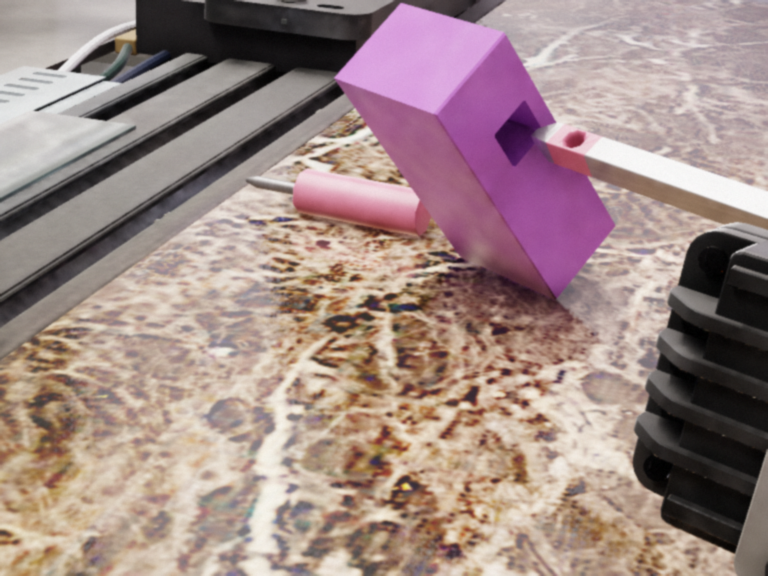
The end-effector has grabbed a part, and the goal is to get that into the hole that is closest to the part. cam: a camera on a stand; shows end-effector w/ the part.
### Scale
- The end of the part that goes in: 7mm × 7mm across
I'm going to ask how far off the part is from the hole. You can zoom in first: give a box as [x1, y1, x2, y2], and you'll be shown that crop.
[450, 30, 630, 210]
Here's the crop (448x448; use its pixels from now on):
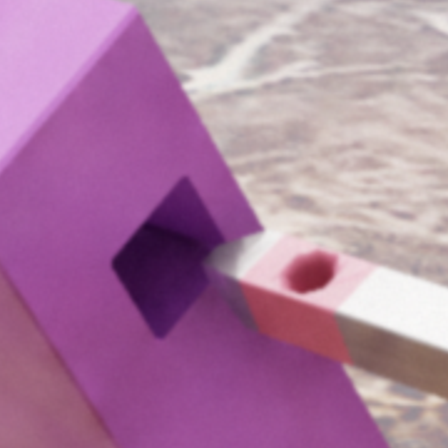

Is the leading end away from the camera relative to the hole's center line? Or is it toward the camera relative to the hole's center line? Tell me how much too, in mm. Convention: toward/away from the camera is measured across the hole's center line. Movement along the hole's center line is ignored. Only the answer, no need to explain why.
away, 5 mm

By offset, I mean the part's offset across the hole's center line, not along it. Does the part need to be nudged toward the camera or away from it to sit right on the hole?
Toward it

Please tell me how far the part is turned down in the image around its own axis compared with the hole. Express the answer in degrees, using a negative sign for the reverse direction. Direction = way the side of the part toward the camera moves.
-7

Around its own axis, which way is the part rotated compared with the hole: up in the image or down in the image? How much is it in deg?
up, 7 degrees

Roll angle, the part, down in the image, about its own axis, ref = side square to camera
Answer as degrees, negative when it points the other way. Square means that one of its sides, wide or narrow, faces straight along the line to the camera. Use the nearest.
-36

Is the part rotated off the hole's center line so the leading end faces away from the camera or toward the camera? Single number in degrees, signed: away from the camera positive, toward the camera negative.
0

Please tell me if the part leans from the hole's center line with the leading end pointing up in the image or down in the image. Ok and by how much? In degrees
0 degrees

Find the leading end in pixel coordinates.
[213, 263]

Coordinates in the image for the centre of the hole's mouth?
[172, 258]

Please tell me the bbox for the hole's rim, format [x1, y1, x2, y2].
[109, 172, 234, 343]

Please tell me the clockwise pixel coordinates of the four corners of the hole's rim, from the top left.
[185, 172], [234, 254], [159, 343], [109, 262]

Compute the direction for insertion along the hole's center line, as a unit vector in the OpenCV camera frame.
[-0.63, -0.32, 0.71]

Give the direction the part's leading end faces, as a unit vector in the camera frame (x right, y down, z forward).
[-0.64, -0.32, 0.70]

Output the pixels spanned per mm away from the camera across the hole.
7.2

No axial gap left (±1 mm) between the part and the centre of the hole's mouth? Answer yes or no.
yes

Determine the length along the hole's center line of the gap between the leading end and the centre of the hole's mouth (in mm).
0 mm

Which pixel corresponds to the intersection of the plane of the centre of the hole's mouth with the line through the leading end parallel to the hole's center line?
[210, 262]

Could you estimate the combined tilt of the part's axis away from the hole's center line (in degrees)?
1 degree
